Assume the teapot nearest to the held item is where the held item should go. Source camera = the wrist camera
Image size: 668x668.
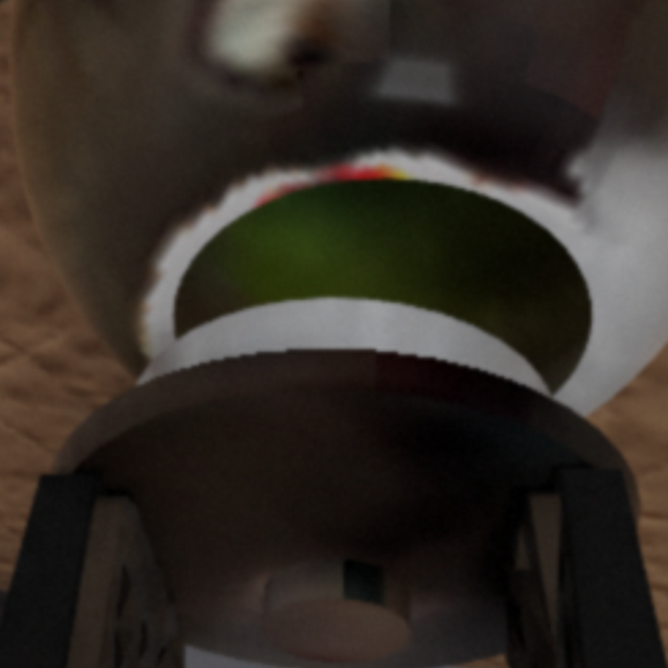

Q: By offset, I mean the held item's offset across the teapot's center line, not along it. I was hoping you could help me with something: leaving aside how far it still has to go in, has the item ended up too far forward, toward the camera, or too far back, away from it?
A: forward

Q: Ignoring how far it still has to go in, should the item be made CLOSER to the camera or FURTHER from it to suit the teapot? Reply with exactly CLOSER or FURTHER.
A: FURTHER

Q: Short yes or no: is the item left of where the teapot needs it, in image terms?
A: Yes

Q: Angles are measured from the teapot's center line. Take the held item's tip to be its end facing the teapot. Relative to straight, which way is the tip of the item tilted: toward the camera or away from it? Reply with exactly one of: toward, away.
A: toward

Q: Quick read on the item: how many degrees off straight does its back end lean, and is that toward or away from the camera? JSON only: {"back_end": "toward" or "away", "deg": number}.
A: {"back_end": "away", "deg": 3}

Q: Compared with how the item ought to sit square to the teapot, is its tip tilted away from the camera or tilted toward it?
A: Toward it
